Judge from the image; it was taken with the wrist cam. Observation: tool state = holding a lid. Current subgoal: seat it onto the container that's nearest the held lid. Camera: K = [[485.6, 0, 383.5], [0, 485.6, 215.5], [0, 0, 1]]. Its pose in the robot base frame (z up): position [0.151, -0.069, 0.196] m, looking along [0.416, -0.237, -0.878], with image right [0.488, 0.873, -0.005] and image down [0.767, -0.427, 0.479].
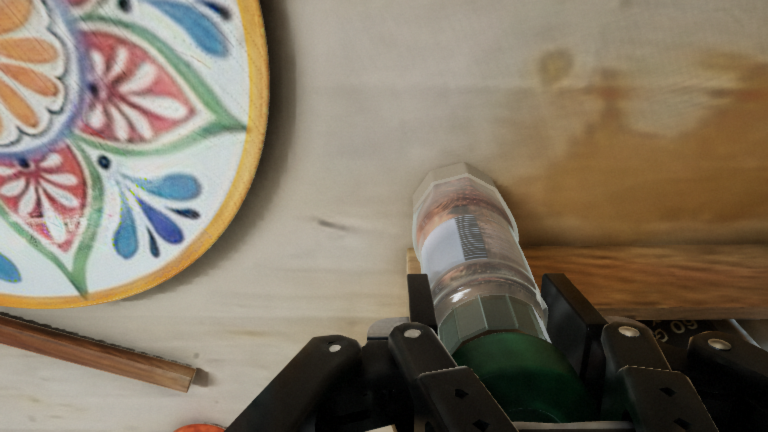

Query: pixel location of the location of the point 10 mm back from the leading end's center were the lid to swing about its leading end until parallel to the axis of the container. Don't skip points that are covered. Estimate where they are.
(512, 422)

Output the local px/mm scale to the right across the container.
3.4

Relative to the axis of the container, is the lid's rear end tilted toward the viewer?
yes

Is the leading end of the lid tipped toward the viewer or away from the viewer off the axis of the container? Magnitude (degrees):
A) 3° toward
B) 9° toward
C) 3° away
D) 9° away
D

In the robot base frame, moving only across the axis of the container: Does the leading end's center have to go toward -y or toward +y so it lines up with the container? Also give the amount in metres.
0.000 m

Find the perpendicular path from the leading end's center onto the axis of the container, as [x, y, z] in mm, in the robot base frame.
[1.8, -0.2, 0.0]

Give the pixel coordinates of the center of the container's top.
(498, 368)

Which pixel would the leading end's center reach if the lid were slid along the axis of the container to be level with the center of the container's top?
(497, 364)

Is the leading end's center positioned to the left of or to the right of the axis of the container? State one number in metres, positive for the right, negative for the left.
0.000

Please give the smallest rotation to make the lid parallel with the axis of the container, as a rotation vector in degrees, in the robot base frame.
[4, 8, 0]

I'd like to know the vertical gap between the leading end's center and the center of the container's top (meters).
0.010

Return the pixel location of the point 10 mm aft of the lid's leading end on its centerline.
(512, 418)

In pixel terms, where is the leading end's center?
(504, 392)

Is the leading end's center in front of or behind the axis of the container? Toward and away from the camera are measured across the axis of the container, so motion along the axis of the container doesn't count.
in front

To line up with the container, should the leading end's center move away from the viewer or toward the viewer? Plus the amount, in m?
0.002 m away

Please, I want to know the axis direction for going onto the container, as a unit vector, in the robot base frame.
[0.00, 0.00, -1.00]

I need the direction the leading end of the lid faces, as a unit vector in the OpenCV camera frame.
[0.02, -0.33, 0.94]

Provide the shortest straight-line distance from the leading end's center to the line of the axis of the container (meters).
0.002
